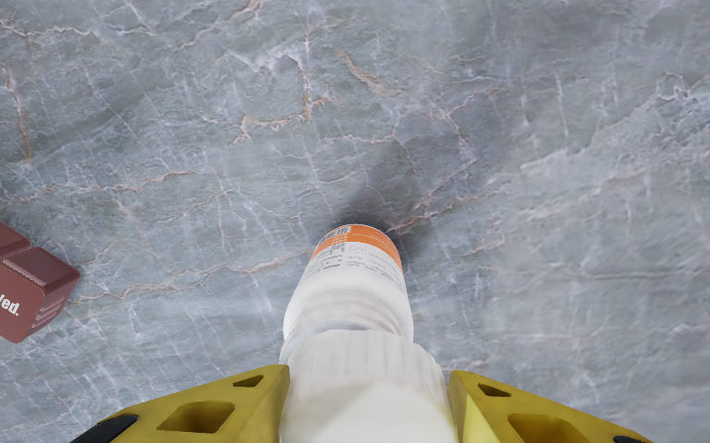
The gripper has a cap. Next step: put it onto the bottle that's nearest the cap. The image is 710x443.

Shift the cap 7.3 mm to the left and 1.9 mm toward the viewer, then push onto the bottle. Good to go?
Not yet. Swing the cap's tail end 4.4° toward the viewer, pivoting on its leading end. Then make that move, and push it straight on.
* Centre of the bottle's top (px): (342, 379)
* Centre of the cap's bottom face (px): (368, 393)
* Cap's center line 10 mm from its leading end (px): (367, 427)
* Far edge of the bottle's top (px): (339, 430)
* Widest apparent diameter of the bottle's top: 131 px
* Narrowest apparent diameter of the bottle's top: 108 px
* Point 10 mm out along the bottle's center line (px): (338, 408)
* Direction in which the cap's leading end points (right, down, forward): [0.05, -0.35, 0.94]
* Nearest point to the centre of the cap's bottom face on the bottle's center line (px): (341, 385)
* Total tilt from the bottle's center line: 4.4°
